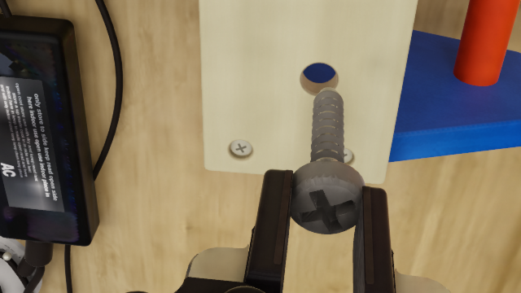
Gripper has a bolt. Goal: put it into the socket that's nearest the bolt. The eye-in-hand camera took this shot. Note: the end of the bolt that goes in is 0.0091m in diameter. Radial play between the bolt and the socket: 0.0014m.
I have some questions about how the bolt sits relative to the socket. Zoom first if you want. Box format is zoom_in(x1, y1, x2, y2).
zoom_in(220, 0, 400, 180)
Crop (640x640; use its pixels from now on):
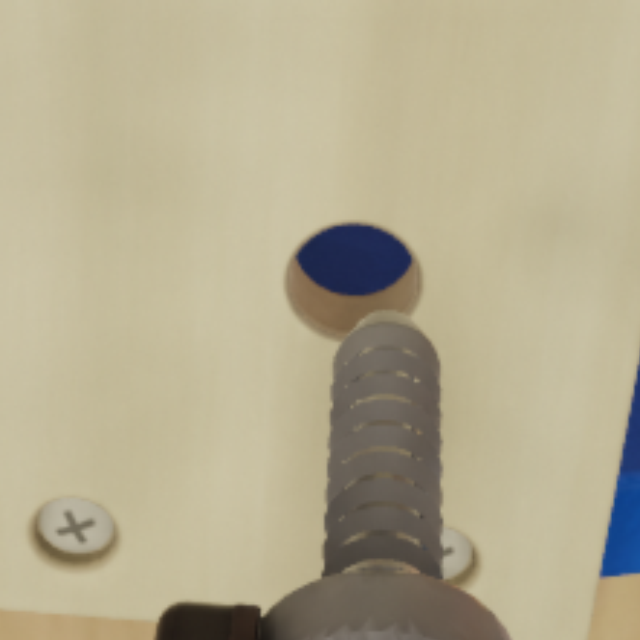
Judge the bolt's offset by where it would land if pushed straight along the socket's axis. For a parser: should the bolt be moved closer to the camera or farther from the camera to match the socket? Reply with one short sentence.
It should be moved farther from the camera.
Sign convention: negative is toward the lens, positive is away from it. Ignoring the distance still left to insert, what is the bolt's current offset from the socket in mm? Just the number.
-6.5
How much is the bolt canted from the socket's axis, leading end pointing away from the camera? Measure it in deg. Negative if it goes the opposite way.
-4
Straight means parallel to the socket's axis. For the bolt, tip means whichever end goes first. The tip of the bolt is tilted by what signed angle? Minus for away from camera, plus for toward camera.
+4°
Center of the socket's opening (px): [353, 283]
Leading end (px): [386, 337]
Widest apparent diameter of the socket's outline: 128 px
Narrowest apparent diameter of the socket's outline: 111 px
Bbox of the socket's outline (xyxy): [289, 226, 417, 338]
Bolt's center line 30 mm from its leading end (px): [382, 563]
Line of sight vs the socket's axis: 29 deg
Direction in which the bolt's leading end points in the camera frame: [0.09, -0.64, 0.77]
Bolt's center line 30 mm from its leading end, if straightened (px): [384, 540]
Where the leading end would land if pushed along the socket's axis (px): [388, 223]
